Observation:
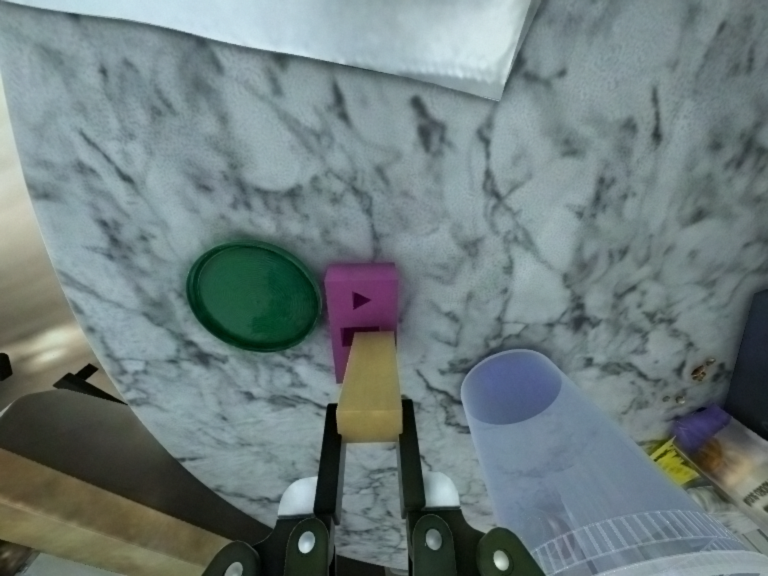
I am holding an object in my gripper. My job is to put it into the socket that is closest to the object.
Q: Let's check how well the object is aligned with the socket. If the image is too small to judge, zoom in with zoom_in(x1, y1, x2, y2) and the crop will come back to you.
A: zoom_in(240, 260, 510, 530)
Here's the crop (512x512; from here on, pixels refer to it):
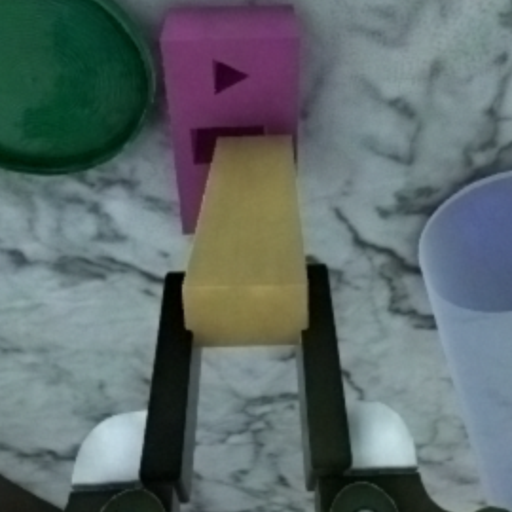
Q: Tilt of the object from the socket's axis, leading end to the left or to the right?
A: Right
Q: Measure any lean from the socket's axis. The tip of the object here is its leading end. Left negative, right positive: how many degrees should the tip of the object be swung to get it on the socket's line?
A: -3°
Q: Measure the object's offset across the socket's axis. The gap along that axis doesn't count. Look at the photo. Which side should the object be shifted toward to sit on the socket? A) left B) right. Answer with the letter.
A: A
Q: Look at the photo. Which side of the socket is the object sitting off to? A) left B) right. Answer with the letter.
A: B
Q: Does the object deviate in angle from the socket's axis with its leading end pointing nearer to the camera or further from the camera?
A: Further
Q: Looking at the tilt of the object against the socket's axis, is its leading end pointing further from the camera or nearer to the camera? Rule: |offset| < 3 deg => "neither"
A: Further
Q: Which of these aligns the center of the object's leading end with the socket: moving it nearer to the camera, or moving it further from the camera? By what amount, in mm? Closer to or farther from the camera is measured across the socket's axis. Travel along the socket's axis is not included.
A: Nearer, 0.3 mm
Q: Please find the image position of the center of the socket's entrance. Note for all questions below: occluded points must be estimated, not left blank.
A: (229, 145)
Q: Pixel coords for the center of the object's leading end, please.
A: (255, 155)
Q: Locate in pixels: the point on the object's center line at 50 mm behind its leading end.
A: (250, 244)
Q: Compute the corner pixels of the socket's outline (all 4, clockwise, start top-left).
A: (190, 128), (266, 125), (266, 161), (193, 164)
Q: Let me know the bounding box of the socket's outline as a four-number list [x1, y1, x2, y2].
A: [190, 125, 266, 164]
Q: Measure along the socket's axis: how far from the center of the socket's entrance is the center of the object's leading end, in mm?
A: 5.4 mm
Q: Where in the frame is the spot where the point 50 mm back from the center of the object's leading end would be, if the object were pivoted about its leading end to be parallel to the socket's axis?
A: (261, 281)
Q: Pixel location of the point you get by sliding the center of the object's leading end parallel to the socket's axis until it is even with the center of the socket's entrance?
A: (254, 145)
